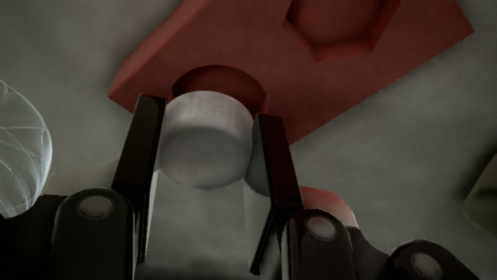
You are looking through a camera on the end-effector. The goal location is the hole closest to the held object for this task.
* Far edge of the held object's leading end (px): [204, 160]
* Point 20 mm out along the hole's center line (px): [213, 156]
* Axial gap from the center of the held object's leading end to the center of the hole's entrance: 5.2 mm
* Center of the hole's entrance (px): [218, 106]
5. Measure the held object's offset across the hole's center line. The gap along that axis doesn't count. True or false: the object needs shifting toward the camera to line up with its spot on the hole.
True
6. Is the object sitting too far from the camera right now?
Yes
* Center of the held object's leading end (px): [207, 128]
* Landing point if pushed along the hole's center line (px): [208, 116]
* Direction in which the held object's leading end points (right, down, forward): [0.01, -0.70, 0.72]
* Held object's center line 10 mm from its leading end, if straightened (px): [204, 153]
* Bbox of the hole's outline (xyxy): [168, 64, 267, 141]
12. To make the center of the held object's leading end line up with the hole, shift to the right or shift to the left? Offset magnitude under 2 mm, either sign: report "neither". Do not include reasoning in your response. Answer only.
Right
